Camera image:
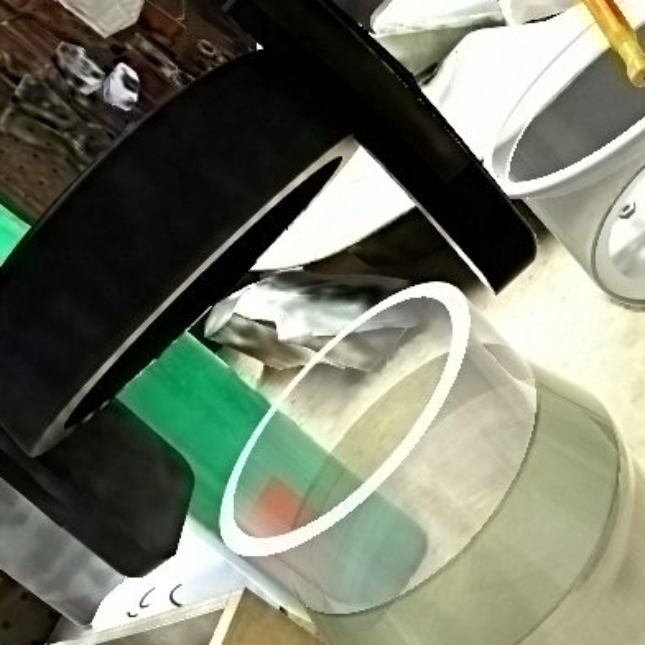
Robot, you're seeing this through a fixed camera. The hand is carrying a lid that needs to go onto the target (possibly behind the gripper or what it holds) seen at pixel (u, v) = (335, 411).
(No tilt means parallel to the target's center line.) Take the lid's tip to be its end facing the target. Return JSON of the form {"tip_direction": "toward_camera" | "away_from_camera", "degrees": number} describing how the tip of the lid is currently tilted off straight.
{"tip_direction": "toward_camera", "degrees": 12}

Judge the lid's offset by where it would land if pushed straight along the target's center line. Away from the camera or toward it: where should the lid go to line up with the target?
Away from it

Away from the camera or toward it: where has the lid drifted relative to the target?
Toward it

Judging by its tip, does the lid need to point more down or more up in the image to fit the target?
up
